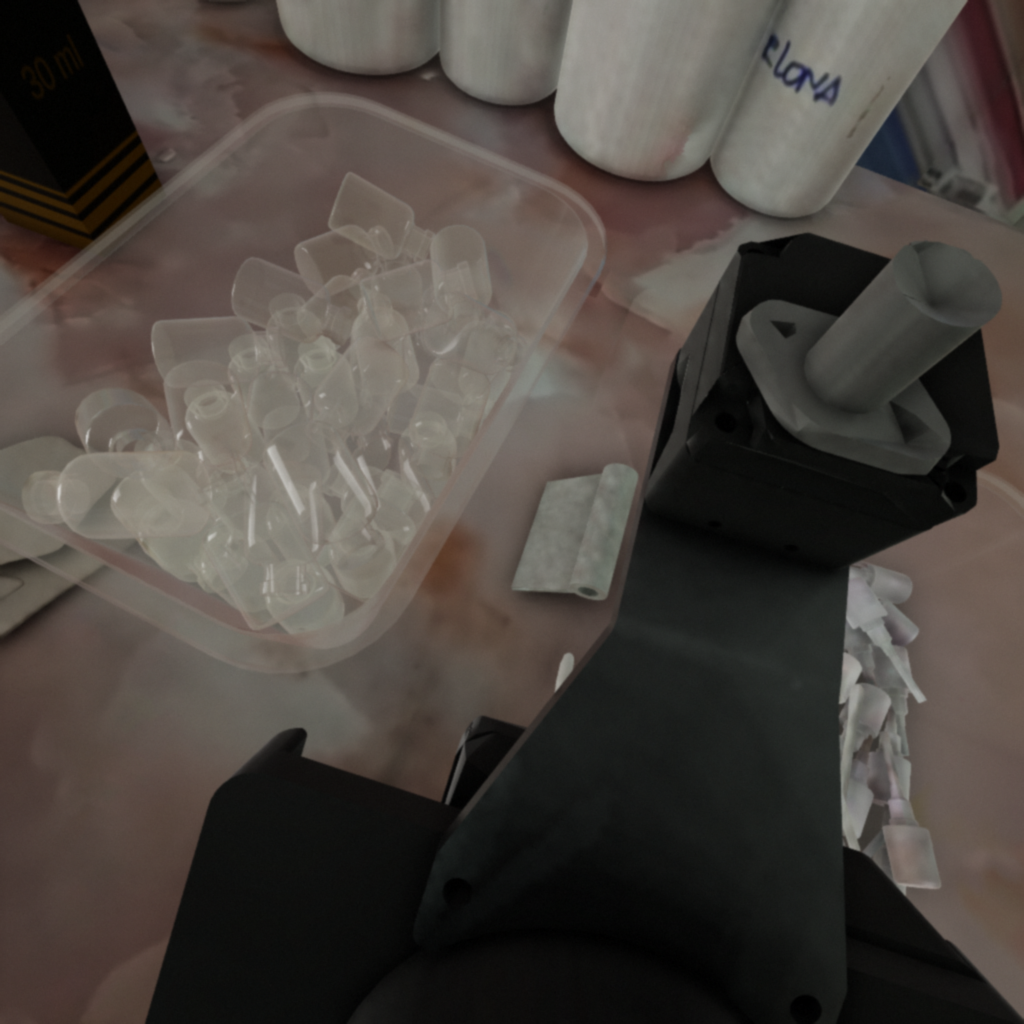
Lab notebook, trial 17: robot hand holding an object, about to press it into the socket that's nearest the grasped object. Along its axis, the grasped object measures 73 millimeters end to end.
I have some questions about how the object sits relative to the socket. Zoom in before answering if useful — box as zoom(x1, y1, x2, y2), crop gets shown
zoom(530, 570, 680, 720)
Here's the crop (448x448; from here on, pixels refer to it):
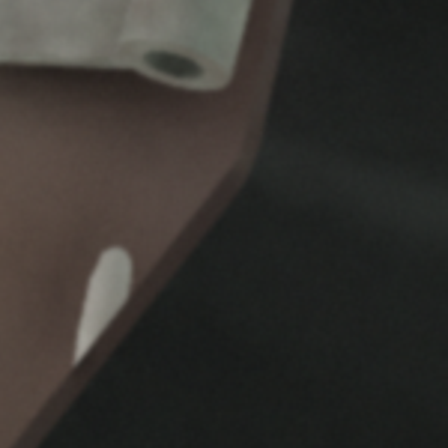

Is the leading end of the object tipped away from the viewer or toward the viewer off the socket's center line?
toward

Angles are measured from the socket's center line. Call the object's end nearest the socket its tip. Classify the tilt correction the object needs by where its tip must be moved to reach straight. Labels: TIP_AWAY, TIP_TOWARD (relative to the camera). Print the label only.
TIP_AWAY

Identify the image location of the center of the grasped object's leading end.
[119, 248]

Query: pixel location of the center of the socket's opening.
[173, 65]

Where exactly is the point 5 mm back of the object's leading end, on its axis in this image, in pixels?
[107, 295]

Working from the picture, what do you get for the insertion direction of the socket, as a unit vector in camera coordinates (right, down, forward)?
[0.31, -0.84, 0.44]

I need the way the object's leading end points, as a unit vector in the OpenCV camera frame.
[0.29, -0.91, 0.30]

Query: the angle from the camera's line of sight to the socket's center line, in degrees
69°

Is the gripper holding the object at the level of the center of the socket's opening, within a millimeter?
no

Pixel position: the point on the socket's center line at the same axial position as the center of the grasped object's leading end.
[122, 249]
